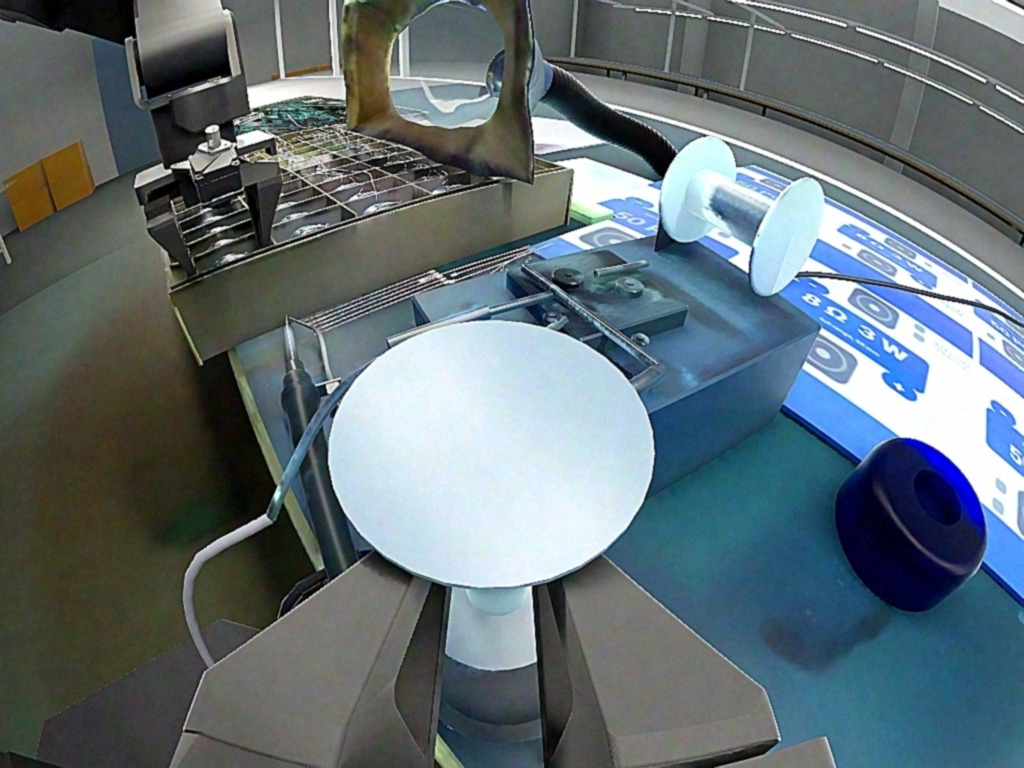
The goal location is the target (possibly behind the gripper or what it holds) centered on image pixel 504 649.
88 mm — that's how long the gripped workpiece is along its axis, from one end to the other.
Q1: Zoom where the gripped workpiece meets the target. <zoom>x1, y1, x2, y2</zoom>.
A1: <zoom>370, 288, 850, 768</zoom>
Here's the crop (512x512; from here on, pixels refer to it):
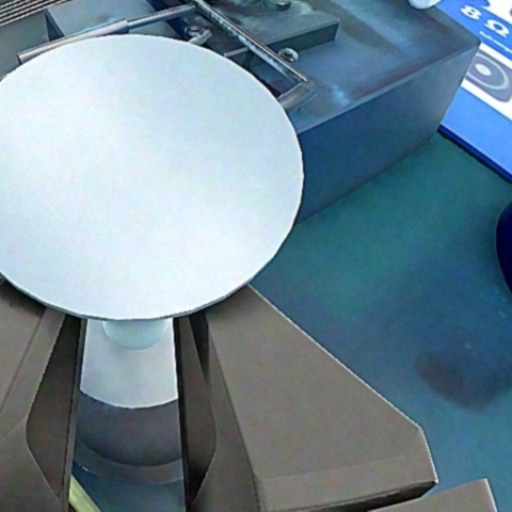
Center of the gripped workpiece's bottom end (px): [135, 320]
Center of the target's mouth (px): [143, 385]
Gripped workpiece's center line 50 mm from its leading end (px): [134, 253]
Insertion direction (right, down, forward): [-0.03, 0.74, 0.68]
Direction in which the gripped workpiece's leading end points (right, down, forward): [-0.02, 0.68, 0.73]
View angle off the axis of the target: 14 degrees
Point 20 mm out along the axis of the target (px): [144, 370]
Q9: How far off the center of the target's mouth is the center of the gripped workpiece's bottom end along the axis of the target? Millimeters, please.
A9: Can't tell exactly when looking along the axis: roughly 30 to 50 mm. A side view would help.
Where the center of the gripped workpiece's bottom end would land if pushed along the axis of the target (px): [134, 357]
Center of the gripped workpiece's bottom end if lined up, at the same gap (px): [145, 353]
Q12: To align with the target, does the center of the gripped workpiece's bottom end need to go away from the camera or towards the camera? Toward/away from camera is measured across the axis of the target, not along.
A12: Towards
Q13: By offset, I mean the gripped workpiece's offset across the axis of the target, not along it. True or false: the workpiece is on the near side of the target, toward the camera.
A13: False
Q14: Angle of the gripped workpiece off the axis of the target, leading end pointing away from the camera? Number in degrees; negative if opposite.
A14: 5
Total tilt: 5 degrees
